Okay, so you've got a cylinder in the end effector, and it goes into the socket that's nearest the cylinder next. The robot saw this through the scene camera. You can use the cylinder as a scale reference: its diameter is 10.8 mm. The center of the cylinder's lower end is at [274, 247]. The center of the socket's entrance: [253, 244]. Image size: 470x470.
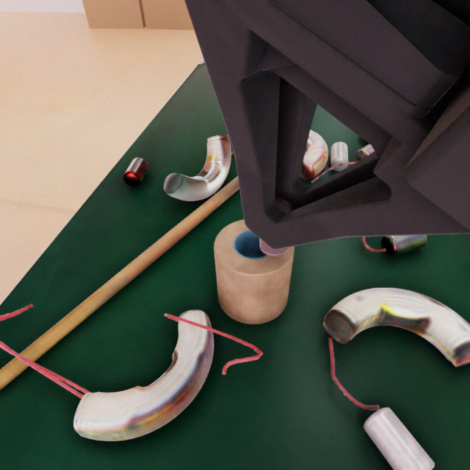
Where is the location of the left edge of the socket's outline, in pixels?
[234, 243]

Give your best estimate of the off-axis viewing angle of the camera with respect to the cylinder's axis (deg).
46

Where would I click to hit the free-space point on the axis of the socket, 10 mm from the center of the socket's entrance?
[254, 224]

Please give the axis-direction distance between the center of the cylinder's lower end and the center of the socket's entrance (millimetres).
4

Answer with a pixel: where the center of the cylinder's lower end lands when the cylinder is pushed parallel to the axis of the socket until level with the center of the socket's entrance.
[273, 255]

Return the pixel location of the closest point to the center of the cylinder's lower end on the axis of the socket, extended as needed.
[254, 235]

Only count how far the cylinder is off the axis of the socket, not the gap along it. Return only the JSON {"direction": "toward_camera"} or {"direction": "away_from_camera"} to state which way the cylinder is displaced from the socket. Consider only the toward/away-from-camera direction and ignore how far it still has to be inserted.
{"direction": "toward_camera"}

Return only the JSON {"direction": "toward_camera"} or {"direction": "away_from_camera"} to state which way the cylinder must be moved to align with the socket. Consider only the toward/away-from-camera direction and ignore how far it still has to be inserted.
{"direction": "away_from_camera"}

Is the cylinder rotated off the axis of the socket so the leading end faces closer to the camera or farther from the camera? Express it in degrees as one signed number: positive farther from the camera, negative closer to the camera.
-1
